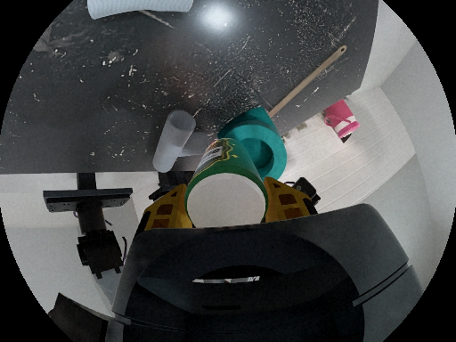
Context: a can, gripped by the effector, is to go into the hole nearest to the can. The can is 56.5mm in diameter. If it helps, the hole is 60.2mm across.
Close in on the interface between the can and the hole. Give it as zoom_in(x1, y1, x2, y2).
zoom_in(140, 80, 300, 240)
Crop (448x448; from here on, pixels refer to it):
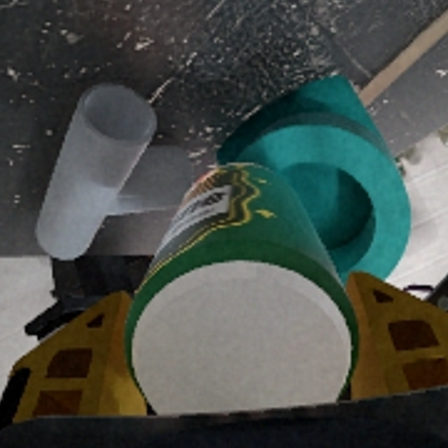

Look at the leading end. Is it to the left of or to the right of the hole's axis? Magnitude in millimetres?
left, 32 mm

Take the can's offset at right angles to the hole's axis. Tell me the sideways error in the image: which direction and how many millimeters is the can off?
Left, 32 mm

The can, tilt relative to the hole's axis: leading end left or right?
left

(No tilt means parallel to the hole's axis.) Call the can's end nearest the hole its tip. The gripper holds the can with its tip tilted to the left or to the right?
The tip is tilted to the left.

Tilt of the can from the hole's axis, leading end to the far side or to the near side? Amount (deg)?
far side, 10°

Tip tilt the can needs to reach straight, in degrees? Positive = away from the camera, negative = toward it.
-10°
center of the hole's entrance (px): (312, 223)
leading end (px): (241, 217)
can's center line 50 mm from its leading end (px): (241, 256)
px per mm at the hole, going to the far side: 1.9
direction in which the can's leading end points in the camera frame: [-0.01, -0.36, 0.93]
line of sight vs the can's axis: 16°

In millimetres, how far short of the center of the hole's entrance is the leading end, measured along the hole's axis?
Hard to tell at this size: roughly 0 to 10 mm. A closer look would settle it.
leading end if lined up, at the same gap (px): (311, 229)
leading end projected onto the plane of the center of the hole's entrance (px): (244, 212)
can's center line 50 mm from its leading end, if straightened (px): (211, 268)
